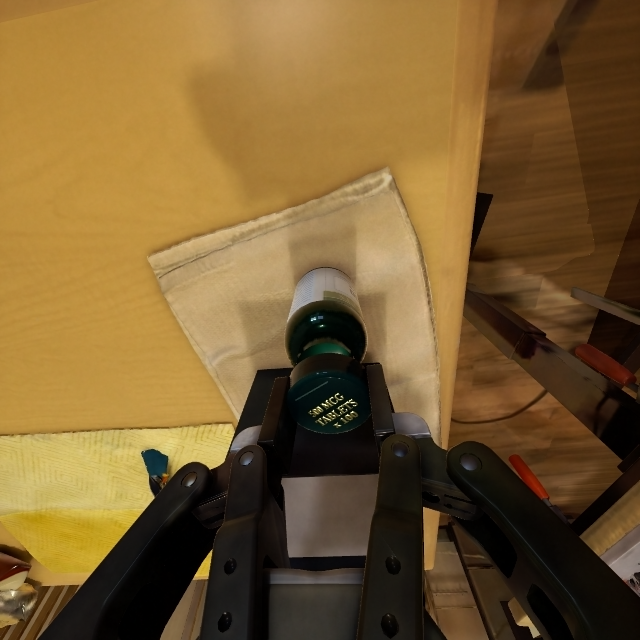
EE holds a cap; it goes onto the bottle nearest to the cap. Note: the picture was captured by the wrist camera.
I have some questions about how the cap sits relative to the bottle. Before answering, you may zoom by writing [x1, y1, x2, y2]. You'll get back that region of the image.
[270, 330, 390, 450]
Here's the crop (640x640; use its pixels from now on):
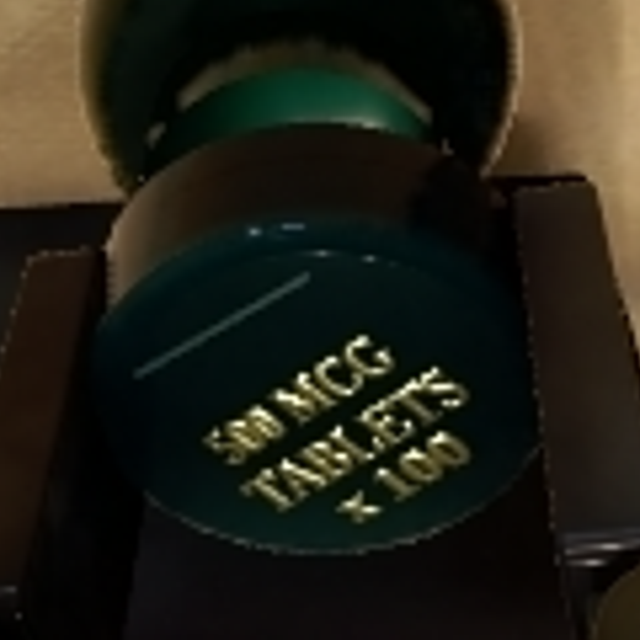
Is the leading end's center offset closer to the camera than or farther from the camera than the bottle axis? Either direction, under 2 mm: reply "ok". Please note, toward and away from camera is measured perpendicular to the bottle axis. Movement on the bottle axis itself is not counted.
Farther
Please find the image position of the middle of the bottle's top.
(297, 205)
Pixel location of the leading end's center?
(317, 289)
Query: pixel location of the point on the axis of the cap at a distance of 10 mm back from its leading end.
(318, 373)
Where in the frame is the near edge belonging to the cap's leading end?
(316, 117)
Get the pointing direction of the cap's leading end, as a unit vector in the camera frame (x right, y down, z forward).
[0.02, -0.51, 0.86]
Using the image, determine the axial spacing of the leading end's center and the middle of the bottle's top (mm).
8.0
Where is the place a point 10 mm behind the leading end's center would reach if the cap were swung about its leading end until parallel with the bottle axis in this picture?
(319, 367)
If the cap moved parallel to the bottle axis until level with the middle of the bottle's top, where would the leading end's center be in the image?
(316, 234)
